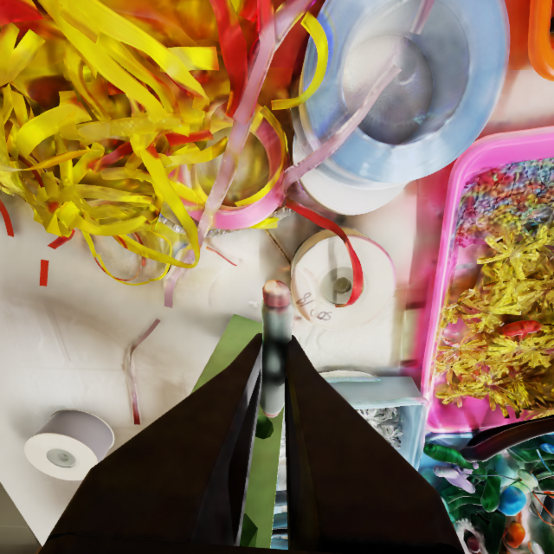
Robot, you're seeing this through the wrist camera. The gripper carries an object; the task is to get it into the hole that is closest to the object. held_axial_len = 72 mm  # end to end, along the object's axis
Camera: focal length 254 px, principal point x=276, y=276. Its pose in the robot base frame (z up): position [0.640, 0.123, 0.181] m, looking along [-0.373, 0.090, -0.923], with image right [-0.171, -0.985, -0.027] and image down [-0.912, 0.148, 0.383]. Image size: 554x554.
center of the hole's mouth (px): x=261, y=426
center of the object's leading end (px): x=271, y=412
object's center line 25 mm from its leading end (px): x=273, y=375
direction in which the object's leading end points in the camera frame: [-0.04, 0.89, 0.45]
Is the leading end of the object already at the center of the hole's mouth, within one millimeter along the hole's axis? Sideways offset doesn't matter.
no
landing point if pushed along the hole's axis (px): x=264, y=427
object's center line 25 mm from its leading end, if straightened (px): x=288, y=374
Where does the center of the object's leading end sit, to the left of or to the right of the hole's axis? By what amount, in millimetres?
1.6 mm right
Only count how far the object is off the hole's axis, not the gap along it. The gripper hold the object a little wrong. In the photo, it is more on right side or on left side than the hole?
Right side
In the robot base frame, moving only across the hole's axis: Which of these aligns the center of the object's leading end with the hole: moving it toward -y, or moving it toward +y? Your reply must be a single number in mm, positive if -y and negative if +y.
-1.5
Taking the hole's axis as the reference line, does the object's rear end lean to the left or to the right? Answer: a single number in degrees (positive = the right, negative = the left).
-14
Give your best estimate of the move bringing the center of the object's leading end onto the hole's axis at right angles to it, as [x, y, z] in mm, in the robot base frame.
[0.8, 1.5, 0.2]
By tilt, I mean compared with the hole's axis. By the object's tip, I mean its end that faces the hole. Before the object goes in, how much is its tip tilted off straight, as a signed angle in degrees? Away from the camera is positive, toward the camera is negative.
+9°
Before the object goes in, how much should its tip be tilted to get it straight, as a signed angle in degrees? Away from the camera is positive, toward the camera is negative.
-9°
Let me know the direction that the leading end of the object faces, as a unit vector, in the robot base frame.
[-0.97, 0.21, -0.08]
